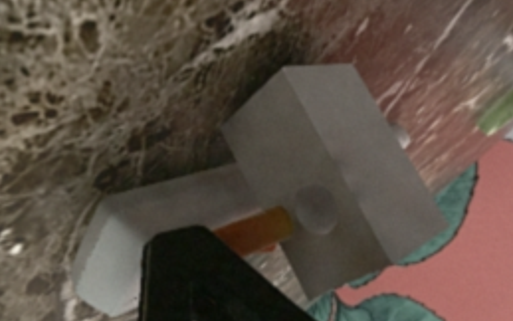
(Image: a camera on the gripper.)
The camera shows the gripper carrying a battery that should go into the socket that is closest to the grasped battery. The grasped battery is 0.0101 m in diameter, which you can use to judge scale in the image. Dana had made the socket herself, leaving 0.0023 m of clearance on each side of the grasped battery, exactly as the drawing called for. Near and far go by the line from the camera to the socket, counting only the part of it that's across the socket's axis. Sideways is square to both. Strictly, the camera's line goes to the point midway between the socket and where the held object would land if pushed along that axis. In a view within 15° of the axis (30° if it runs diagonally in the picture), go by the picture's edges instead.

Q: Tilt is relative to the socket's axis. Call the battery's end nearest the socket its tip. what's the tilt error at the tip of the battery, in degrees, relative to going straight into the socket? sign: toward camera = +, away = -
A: +14°
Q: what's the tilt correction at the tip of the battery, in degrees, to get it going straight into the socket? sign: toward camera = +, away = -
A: -14°
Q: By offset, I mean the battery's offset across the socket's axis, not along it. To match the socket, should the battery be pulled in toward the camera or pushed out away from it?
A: Pulled in
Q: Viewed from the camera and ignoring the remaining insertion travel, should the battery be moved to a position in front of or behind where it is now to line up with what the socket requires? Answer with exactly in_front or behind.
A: in_front
